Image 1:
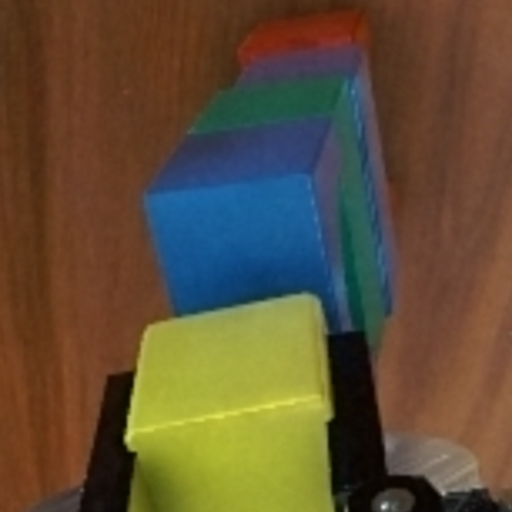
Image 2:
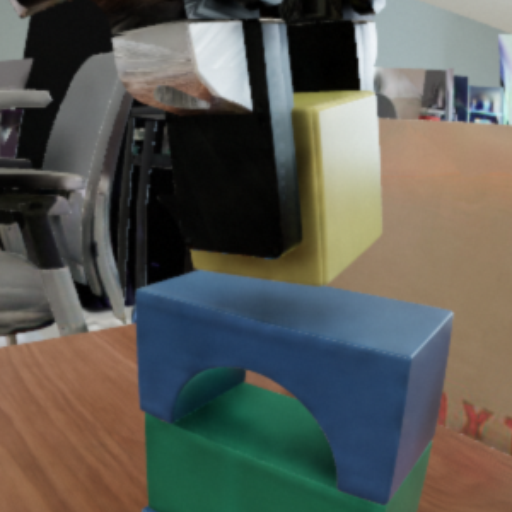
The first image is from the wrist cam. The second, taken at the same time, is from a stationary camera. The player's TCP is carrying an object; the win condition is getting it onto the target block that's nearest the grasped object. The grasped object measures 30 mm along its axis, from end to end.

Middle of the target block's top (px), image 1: (261, 343)
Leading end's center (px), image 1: (250, 377)
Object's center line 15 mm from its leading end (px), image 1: (249, 432)
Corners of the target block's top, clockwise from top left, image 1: (137, 197), (311, 173), (369, 473), (220, 481)
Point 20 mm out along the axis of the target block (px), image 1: (238, 410)
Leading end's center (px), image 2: (291, 252)
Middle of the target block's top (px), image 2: (291, 300)
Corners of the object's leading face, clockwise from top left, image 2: (188, 270), (266, 224), (384, 235), (326, 291)
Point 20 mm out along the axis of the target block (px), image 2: (295, 200)
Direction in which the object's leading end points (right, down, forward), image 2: [0.12, 0.94, 0.31]
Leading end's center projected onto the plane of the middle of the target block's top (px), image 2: (289, 299)
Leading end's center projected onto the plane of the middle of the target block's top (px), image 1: (260, 346)
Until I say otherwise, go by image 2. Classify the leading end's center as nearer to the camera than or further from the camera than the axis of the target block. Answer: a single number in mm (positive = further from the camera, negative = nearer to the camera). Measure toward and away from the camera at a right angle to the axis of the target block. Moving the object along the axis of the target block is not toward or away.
0.5
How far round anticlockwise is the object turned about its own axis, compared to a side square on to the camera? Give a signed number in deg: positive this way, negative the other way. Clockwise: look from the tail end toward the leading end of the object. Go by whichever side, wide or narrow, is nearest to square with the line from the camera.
-30
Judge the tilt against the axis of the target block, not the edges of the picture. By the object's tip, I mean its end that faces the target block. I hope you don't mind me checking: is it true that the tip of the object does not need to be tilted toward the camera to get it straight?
No
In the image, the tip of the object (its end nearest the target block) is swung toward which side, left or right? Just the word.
right
